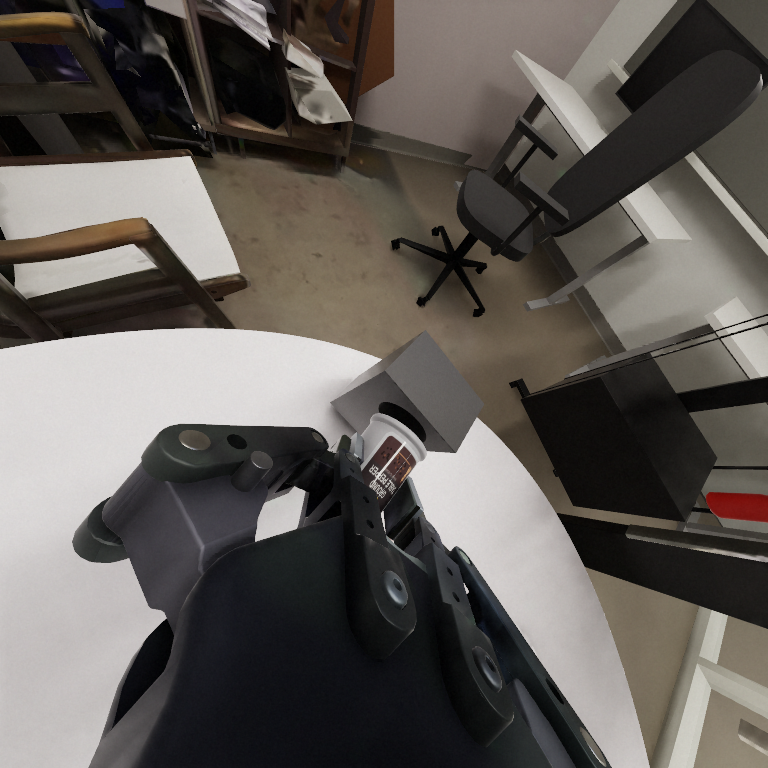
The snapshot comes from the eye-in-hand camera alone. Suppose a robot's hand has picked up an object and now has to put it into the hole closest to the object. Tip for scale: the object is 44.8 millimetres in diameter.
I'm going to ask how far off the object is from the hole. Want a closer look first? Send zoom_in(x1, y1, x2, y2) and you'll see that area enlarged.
zoom_in(350, 370, 490, 510)
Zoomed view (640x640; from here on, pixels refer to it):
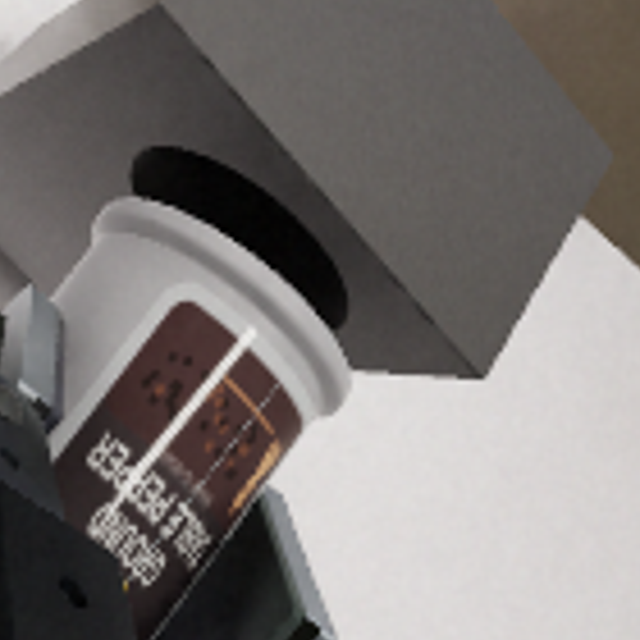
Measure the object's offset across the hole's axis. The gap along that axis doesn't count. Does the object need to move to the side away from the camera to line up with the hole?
Yes
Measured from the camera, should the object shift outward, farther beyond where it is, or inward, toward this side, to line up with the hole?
Outward
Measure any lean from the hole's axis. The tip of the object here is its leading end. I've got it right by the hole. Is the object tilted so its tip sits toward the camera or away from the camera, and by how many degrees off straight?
Tip toward the camera, 3°
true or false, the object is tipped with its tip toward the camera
true
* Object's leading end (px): (224, 298)
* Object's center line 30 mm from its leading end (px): (96, 466)
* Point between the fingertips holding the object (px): (116, 435)
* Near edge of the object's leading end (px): (260, 256)
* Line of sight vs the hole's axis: 66°
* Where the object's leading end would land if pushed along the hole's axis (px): (283, 221)
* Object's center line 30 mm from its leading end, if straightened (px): (97, 464)
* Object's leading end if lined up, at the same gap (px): (177, 314)
